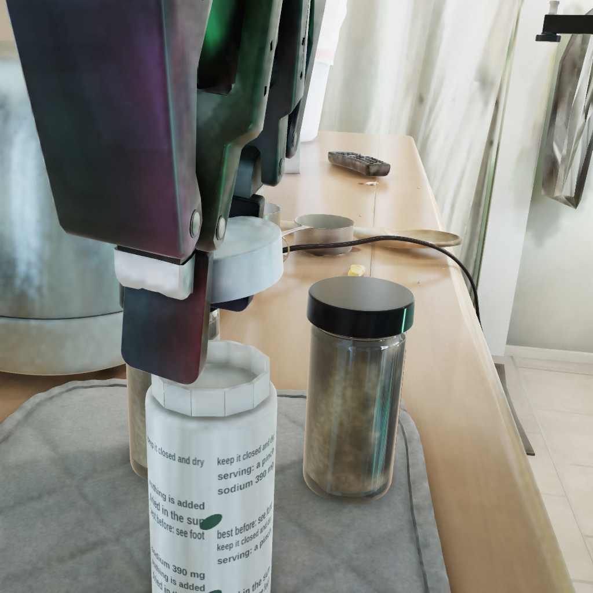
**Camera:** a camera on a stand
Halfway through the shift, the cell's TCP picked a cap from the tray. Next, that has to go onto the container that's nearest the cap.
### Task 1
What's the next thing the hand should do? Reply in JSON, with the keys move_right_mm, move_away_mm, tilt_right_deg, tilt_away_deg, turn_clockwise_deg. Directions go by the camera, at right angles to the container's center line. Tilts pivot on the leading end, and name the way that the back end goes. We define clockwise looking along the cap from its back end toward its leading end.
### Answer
{"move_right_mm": 0.5, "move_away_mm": 3.6, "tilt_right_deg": 5, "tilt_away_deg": 2, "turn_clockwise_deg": 0}

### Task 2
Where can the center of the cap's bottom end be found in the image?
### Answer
[210, 275]

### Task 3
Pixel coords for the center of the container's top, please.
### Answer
[212, 363]

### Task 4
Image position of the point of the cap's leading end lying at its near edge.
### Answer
[210, 304]

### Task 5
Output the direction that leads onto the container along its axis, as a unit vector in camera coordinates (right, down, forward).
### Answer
[-0.04, 0.94, 0.34]

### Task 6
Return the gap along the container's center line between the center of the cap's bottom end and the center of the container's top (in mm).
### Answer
29.3

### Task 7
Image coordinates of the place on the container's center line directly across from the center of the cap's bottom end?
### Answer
[211, 271]

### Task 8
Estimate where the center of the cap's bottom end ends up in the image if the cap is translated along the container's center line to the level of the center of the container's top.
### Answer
[210, 368]
